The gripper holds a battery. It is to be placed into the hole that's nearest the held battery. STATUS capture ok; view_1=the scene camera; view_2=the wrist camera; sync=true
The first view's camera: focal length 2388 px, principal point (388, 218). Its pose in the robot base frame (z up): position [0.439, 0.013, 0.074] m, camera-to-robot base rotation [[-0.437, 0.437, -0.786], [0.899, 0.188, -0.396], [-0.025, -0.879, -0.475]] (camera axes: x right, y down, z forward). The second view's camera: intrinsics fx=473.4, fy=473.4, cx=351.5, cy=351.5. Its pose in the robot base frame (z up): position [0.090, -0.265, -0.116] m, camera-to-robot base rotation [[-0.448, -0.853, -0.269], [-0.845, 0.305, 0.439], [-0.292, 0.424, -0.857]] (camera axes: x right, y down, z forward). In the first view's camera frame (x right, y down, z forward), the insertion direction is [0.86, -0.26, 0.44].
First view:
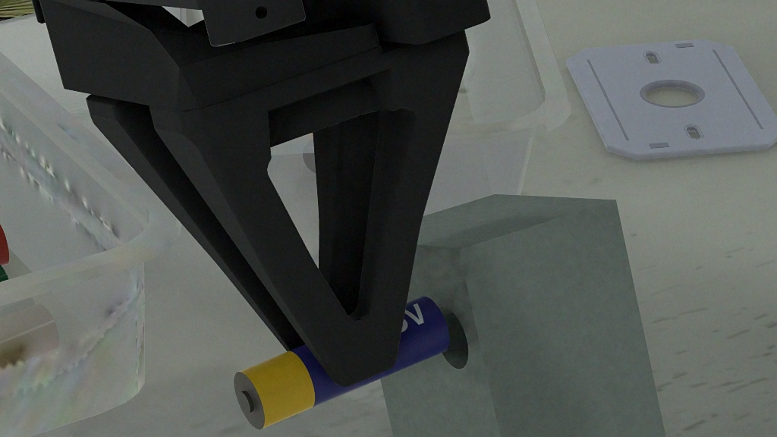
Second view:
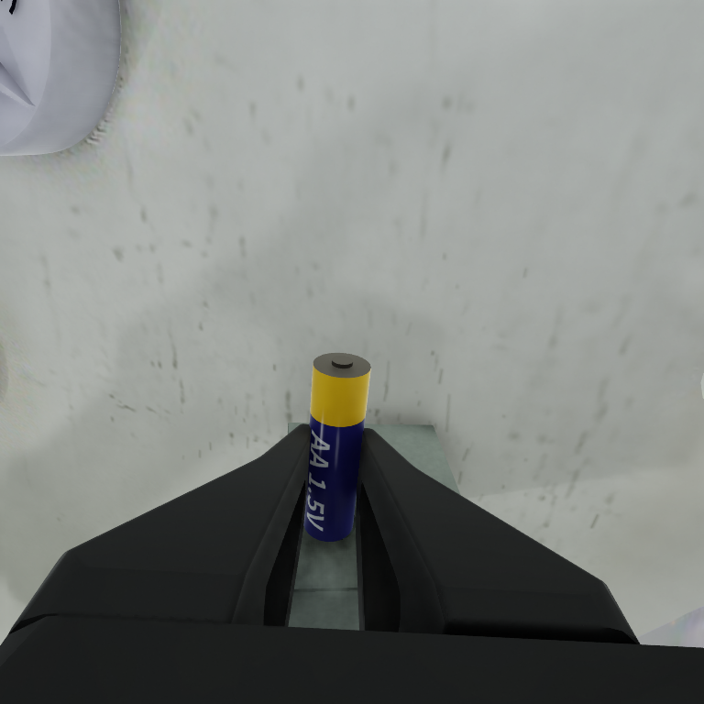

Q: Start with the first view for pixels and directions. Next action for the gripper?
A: Swing the battery's back end 4 degrees toward the top of the picture, pivoting on its leading end. Shift the battery 4 mm toward the bottom of the picture and 2 mm further from the camera. Then slide it straight in.
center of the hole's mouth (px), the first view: (451, 338)
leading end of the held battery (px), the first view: (434, 323)
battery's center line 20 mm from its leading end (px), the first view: (359, 354)
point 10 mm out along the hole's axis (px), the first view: (413, 350)
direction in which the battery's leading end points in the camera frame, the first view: [0.84, -0.33, 0.42]
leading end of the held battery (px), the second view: (328, 523)
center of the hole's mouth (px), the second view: (330, 520)
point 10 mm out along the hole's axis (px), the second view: (333, 494)
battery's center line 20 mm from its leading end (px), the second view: (333, 464)
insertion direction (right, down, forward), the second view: [-0.09, 0.88, 0.47]
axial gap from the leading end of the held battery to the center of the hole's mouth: 4 mm
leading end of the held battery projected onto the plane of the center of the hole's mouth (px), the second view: (327, 533)
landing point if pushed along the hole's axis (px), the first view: (449, 318)

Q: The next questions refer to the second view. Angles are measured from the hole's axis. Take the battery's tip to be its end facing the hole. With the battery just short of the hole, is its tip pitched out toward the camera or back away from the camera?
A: Out toward the camera

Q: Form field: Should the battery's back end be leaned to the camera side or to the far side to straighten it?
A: The back end should be leaned 4° to the camera side.

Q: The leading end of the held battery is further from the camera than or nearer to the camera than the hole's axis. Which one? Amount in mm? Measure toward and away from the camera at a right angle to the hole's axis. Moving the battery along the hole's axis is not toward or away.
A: 5 mm nearer

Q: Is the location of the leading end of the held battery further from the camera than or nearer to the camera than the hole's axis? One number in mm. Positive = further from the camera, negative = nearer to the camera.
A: -5
